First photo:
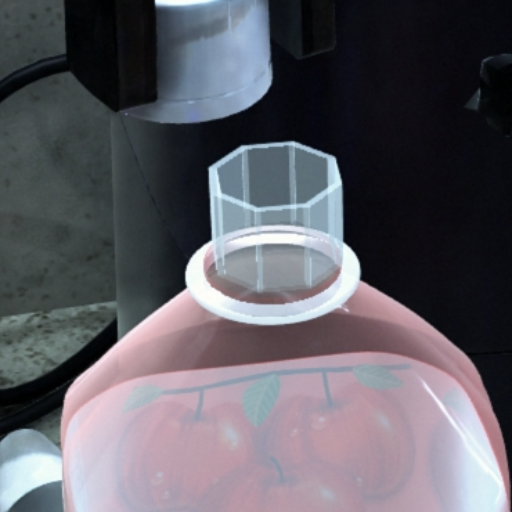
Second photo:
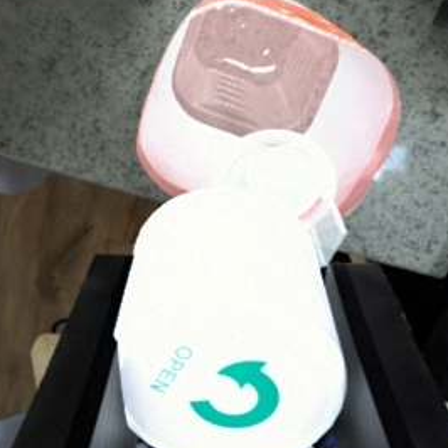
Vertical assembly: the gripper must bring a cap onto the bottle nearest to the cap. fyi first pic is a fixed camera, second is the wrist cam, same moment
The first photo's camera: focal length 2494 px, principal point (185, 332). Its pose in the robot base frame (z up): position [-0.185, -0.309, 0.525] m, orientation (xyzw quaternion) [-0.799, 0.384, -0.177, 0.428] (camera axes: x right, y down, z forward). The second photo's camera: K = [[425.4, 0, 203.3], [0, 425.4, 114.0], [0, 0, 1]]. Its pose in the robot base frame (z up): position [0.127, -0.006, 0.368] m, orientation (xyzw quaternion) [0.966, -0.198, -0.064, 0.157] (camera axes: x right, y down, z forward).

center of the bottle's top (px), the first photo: (275, 175)
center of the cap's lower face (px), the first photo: (185, 81)
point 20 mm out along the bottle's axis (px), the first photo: (272, 79)
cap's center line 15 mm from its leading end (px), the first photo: (182, 6)
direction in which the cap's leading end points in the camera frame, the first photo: [0.04, 0.82, 0.57]
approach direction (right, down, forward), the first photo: [0.05, 0.82, 0.57]
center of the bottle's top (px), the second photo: (288, 231)
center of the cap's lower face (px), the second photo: (224, 264)
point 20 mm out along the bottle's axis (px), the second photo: (302, 298)
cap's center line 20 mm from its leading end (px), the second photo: (221, 369)
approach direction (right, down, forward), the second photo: [0.06, -0.33, 0.94]
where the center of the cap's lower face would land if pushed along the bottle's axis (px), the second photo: (225, 202)
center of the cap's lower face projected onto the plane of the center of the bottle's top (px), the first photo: (190, 179)
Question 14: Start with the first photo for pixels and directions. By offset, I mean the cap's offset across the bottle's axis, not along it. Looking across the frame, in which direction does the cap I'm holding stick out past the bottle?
To the left.
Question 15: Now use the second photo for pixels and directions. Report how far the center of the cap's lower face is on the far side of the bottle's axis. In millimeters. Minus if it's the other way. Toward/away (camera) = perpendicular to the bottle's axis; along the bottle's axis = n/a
-8.5
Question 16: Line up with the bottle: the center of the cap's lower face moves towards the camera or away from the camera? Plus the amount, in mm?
away, 8.5 mm
